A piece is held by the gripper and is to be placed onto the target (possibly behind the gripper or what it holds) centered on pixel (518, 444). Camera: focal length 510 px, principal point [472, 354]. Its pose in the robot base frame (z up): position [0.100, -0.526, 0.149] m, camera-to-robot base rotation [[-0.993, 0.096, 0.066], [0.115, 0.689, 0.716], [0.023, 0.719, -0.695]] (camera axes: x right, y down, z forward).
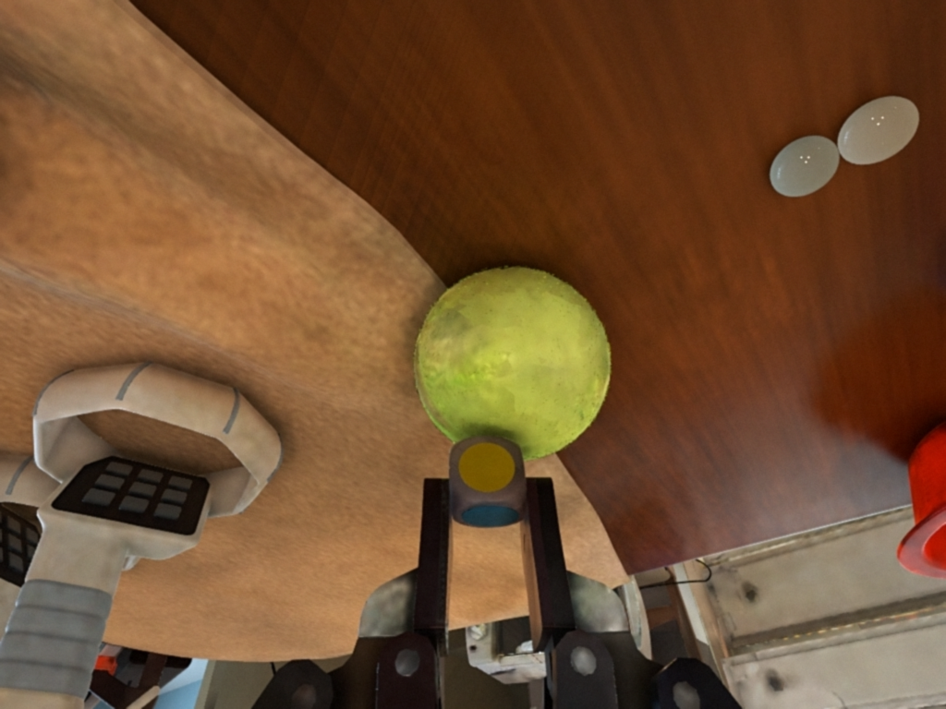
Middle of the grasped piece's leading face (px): [485, 451]
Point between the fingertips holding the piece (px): [487, 494]
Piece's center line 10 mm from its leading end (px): [486, 483]
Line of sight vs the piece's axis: 61°
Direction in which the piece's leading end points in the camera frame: [-0.02, -0.77, 0.63]
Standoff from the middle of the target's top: 3 mm
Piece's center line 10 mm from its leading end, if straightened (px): [486, 482]
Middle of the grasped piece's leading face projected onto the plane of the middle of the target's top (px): [484, 443]
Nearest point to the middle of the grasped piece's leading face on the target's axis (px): [519, 452]
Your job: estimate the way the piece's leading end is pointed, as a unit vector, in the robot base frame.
[-0.01, -0.08, -1.00]
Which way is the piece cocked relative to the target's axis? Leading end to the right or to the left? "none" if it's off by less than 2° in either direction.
none
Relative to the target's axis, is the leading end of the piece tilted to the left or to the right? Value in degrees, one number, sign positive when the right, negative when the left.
0
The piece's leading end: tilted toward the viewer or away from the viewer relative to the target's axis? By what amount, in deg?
Toward, 5°
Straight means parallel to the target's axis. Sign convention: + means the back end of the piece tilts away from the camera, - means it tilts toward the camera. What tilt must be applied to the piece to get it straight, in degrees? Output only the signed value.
-5
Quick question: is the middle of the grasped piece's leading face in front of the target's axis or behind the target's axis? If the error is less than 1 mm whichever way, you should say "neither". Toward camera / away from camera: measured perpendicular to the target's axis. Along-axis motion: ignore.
In front
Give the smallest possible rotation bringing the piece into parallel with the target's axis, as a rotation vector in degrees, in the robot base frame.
[5, -1, 0]
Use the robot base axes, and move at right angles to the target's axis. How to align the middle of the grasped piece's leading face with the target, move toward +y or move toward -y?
+y
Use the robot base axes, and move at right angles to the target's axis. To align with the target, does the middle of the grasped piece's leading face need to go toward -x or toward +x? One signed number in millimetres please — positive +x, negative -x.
-10
